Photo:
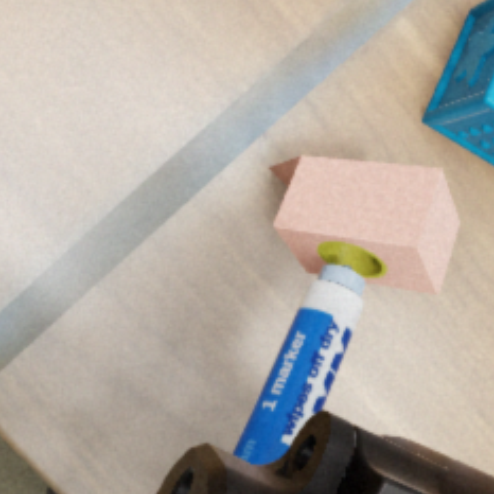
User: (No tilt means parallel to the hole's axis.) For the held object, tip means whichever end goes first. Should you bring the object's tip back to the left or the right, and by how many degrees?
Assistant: The left, 2°
